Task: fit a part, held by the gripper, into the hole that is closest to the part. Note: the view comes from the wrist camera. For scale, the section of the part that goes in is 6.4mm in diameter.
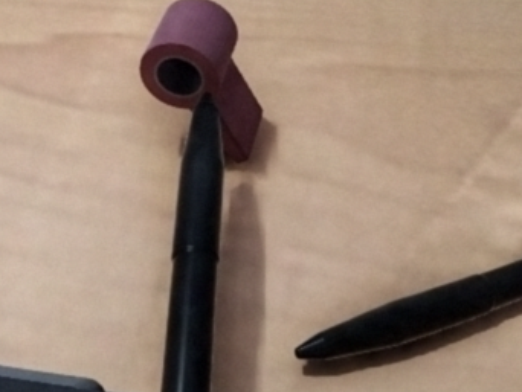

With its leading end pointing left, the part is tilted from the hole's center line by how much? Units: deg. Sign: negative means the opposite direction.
12
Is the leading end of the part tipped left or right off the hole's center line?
Left
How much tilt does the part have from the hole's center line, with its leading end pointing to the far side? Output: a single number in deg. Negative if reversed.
0
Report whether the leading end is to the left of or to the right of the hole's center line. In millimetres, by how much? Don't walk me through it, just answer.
Right, 6.7 mm
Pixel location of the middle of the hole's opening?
[178, 77]
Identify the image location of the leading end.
[207, 94]
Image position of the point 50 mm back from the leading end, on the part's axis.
[193, 304]
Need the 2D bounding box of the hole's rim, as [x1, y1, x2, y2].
[156, 57, 201, 95]
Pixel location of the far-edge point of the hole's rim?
[172, 93]
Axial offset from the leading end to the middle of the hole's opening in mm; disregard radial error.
2.1 mm
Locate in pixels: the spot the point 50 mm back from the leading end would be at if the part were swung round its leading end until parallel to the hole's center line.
[131, 284]
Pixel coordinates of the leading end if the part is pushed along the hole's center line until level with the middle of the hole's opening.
[209, 88]
